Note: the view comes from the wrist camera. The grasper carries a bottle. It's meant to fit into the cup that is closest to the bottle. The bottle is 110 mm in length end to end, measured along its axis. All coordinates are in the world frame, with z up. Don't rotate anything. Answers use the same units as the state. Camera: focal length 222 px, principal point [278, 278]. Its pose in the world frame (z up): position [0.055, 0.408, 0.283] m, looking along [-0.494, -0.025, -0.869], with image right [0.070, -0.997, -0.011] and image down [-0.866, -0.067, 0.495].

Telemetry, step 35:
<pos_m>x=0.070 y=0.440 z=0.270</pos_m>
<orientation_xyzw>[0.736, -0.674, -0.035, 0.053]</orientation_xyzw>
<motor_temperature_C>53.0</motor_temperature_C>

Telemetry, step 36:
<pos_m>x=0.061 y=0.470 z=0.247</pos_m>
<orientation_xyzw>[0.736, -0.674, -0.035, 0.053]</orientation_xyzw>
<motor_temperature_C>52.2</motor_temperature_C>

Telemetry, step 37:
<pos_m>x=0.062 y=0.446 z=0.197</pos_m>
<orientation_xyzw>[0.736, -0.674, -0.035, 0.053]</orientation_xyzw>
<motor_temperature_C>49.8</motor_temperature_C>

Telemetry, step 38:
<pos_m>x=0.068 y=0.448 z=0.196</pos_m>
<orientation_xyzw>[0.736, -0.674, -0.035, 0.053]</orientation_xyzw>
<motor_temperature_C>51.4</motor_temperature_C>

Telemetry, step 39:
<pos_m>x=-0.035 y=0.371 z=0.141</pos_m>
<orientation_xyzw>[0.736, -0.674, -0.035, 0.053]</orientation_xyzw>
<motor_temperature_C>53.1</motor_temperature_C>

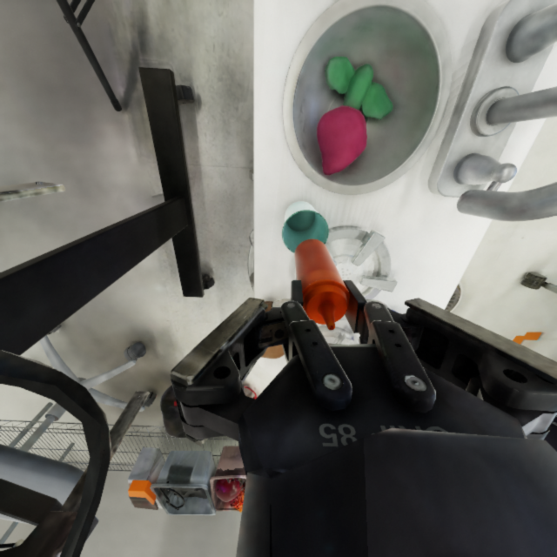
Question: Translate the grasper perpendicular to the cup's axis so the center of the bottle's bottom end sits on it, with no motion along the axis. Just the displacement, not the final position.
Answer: x=0.018 y=0.007 z=0.000
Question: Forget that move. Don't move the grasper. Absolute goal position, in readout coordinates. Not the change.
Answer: x=-0.035 y=0.371 z=0.141
